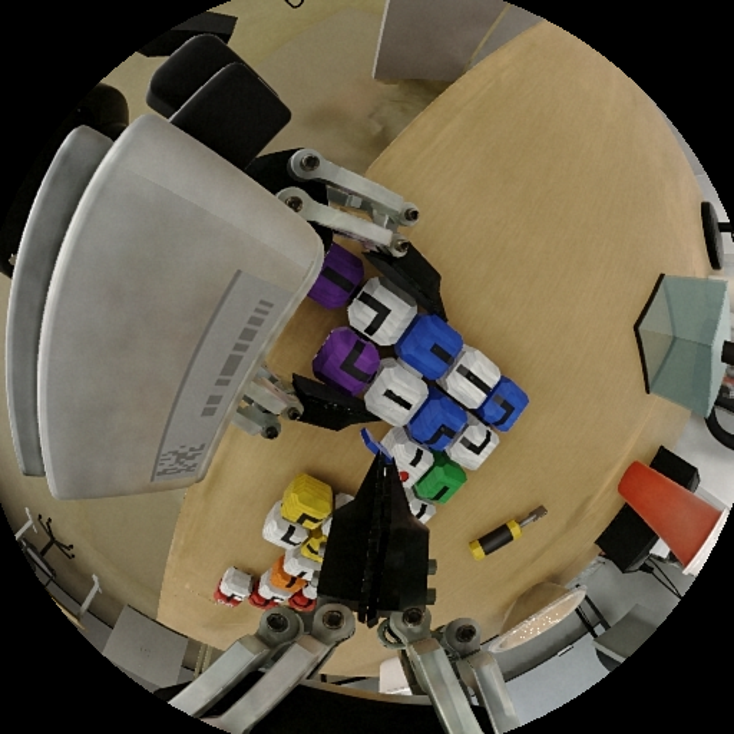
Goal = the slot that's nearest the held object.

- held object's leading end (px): (372, 438)
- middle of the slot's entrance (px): (398, 400)
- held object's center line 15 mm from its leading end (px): (378, 449)
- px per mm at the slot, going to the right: 2.0
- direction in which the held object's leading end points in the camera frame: [-0.15, -0.08, 0.99]
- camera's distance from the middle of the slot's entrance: 13.8 cm
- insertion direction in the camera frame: [-0.09, -0.24, 0.97]
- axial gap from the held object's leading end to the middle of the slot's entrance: 10 mm
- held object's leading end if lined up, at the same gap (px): (402, 407)
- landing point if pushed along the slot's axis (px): (370, 428)
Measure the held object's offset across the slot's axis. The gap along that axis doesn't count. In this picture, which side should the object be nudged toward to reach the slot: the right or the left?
It should be nudged toward the right.
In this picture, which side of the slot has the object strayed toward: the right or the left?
It has strayed toward the left.
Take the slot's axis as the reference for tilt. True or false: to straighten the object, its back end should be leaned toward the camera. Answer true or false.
false
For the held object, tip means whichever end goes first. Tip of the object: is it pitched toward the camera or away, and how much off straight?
Away, 7.9°
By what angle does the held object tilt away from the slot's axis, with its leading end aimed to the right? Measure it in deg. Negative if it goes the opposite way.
-6.4
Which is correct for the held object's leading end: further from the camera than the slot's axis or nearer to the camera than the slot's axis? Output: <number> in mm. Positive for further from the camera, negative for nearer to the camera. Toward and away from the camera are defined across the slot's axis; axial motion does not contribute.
10
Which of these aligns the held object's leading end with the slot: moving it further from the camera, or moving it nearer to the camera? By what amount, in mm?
nearer, 10 mm
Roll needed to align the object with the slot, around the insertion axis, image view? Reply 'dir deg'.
ccw 13.0
